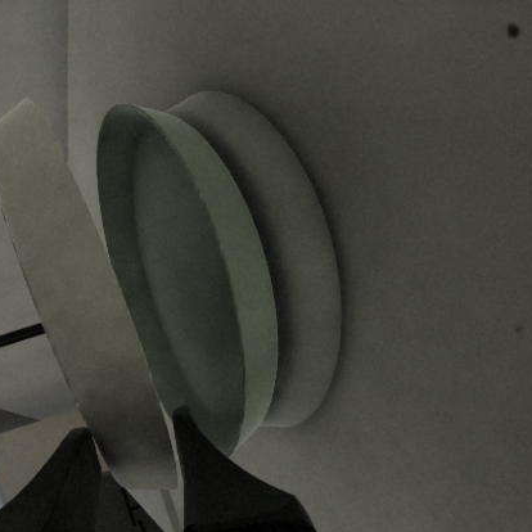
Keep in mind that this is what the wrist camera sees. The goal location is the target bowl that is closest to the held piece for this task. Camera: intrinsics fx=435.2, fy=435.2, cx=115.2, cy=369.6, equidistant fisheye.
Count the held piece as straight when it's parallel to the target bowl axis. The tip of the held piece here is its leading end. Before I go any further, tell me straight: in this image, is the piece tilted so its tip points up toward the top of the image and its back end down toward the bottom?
Yes
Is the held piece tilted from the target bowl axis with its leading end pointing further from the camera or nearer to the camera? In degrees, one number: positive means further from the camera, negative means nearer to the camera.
-3
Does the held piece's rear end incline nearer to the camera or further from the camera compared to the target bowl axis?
further
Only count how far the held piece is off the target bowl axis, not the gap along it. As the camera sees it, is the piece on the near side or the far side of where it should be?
the near side
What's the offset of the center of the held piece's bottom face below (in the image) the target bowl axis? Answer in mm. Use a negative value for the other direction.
-4
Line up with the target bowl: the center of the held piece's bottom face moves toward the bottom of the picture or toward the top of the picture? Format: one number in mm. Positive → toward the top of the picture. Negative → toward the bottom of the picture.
-4
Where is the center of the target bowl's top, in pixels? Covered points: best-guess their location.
(151, 287)
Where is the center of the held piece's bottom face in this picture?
(94, 296)
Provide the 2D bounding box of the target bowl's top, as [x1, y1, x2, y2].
[96, 103, 244, 461]
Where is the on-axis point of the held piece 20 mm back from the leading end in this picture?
(53, 312)
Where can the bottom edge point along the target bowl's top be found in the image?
(196, 454)
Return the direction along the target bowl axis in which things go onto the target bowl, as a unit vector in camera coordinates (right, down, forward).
[0.95, -0.30, 0.13]
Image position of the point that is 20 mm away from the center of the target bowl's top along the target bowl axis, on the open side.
(114, 298)
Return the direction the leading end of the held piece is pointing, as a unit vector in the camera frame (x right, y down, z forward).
[0.93, -0.37, 0.06]
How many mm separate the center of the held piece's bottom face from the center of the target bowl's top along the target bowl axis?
31 mm
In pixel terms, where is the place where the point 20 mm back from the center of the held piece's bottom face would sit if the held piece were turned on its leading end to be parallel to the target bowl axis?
(52, 308)
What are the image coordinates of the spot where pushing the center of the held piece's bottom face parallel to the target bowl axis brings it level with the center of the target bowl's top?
(158, 278)
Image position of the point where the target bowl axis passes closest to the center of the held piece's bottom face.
(92, 304)
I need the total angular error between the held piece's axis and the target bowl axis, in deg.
6°
